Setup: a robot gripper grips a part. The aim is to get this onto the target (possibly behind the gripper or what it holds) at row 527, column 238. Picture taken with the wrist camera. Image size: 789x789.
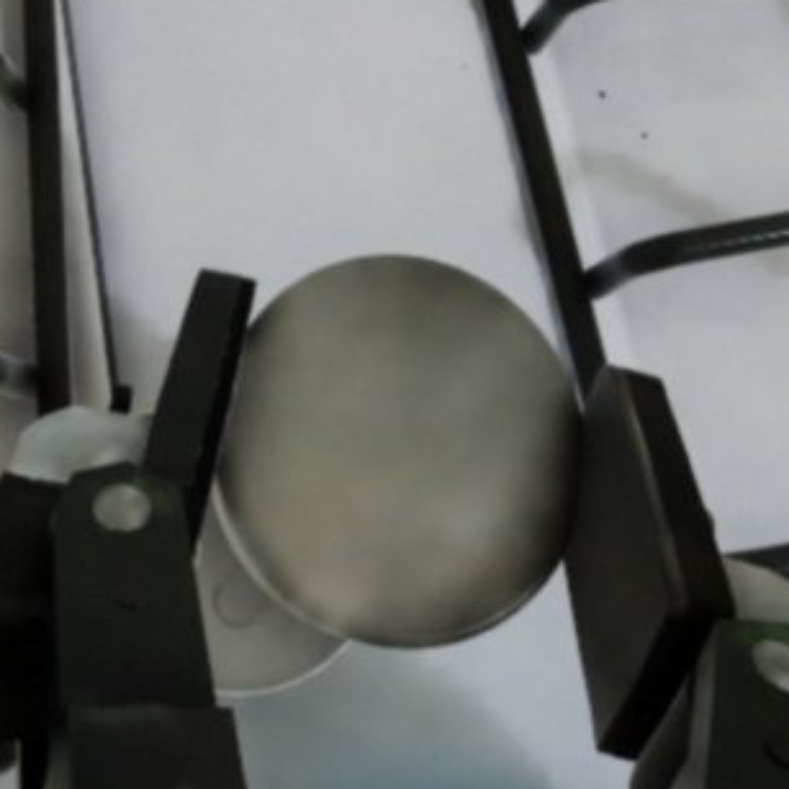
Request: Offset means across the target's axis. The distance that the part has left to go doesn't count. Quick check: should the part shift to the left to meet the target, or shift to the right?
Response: It should shift to the left.
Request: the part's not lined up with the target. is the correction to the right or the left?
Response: to the left
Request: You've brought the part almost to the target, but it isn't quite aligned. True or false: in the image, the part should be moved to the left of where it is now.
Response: True
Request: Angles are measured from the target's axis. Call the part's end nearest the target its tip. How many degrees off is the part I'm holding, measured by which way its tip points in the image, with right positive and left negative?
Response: -5°
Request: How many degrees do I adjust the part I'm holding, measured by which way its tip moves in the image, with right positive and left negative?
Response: 5°
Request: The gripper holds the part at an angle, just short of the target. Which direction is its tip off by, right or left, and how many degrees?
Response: Left, 5 degrees
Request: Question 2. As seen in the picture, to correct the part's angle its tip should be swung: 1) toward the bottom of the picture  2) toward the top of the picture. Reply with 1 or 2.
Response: 2
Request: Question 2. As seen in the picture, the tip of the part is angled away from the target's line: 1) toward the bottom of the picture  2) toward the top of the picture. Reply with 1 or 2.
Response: 1
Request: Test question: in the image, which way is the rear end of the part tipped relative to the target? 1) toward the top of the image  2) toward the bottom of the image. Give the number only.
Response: 1
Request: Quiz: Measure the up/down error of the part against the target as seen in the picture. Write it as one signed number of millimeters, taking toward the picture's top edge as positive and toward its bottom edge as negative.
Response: +9.2 mm
